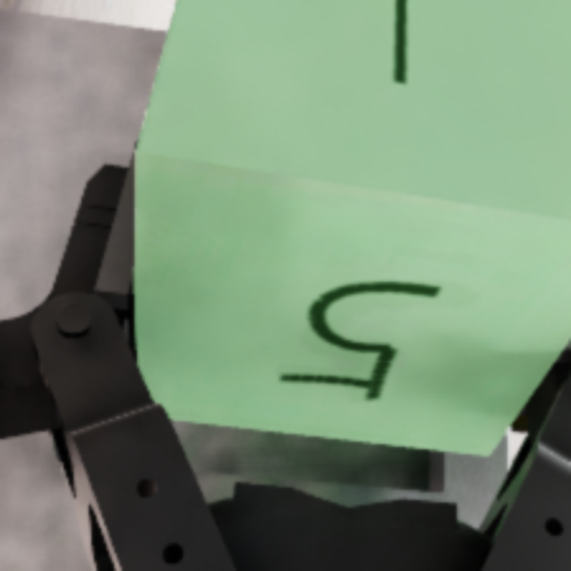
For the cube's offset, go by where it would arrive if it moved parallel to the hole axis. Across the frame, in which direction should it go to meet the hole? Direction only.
left

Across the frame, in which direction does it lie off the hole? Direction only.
right

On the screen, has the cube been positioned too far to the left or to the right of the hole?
It has been positioned too far to the right.

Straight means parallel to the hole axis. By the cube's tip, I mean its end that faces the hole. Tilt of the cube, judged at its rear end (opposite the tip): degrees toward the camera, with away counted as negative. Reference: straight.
-14°

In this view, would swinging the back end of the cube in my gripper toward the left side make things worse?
No

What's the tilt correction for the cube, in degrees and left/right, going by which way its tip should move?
2° right

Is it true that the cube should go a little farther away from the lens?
No
